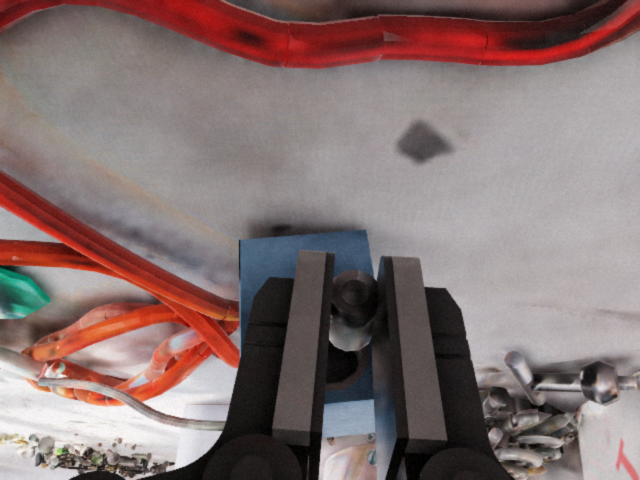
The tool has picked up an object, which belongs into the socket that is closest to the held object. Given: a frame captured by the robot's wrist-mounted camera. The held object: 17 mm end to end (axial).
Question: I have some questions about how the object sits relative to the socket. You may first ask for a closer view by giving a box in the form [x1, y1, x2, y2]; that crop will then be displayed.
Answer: [220, 230, 400, 410]
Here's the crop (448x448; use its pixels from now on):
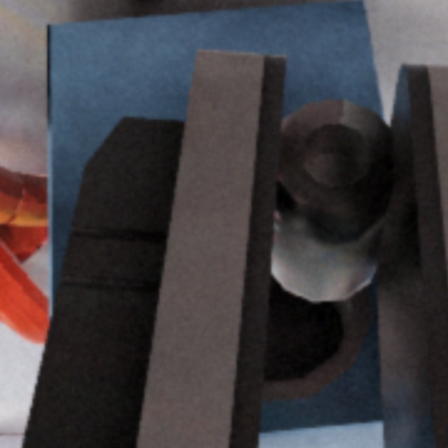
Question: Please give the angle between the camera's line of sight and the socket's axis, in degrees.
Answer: 21
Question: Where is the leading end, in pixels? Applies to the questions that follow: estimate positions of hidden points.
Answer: (320, 254)
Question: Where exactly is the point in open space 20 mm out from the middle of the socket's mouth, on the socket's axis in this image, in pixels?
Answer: (273, 205)
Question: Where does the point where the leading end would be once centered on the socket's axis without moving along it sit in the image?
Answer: (271, 295)
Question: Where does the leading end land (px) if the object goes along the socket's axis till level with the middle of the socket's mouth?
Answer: (320, 261)
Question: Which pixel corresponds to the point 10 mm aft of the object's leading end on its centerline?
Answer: (329, 199)
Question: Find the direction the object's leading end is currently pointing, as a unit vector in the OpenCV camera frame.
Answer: [-0.02, 0.60, 0.80]
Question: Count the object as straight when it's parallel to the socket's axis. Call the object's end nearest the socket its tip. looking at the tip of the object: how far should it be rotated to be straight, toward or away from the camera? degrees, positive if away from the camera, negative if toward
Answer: +4°
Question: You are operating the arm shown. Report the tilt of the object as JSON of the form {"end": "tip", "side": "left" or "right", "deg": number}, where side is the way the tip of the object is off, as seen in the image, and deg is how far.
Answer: {"end": "tip", "side": "left", "deg": 2}
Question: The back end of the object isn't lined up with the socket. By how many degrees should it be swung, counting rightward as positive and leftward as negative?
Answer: -2°
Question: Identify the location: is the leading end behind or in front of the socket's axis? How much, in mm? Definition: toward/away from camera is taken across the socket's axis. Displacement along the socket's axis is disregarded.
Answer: 4.1 mm behind
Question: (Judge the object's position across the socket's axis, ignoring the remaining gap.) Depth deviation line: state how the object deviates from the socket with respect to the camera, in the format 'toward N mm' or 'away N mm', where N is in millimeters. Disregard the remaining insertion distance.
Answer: away 4.1 mm
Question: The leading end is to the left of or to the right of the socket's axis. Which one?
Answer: Right
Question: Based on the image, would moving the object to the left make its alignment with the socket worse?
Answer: No
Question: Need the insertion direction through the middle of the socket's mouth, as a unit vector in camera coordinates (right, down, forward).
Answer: [0.01, 0.55, 0.84]
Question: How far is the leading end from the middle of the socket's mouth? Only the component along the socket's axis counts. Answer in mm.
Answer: 1.6 mm
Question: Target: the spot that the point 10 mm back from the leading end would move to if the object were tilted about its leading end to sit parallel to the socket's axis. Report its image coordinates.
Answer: (325, 206)
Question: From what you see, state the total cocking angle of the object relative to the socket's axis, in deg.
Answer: 4
